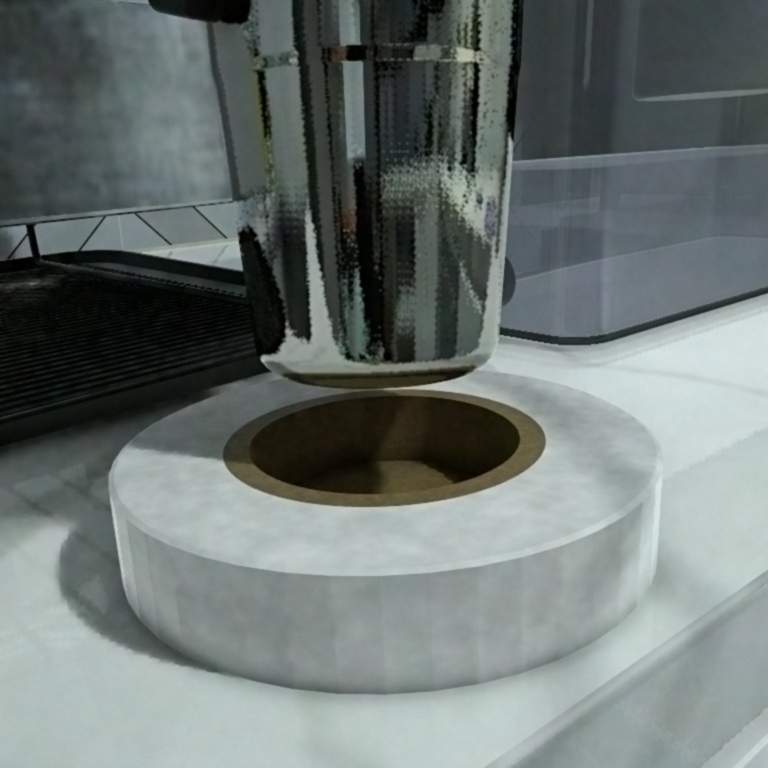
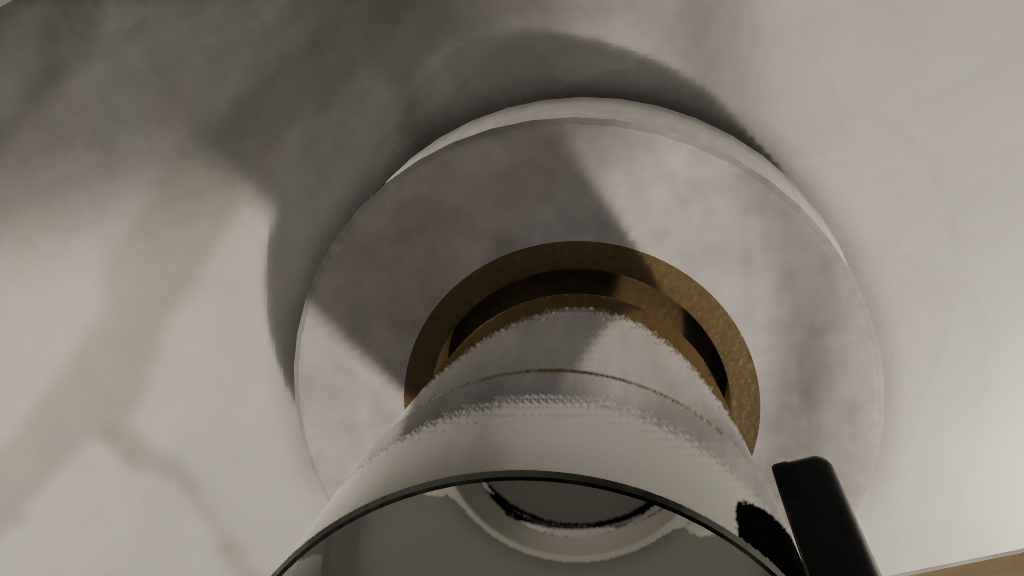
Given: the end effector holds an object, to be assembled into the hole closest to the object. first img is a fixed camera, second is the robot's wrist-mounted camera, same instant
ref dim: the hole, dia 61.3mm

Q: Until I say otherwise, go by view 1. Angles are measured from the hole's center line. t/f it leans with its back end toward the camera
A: false
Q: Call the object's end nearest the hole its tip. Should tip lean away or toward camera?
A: away
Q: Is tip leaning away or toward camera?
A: toward
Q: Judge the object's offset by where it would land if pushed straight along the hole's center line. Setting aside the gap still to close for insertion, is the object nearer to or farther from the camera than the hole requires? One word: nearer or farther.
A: farther
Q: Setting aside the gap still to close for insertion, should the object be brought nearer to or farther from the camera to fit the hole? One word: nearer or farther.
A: nearer
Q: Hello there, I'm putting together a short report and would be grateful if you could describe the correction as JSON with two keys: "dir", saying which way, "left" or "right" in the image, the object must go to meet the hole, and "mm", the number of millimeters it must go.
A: {"dir": "right", "mm": 0.7}
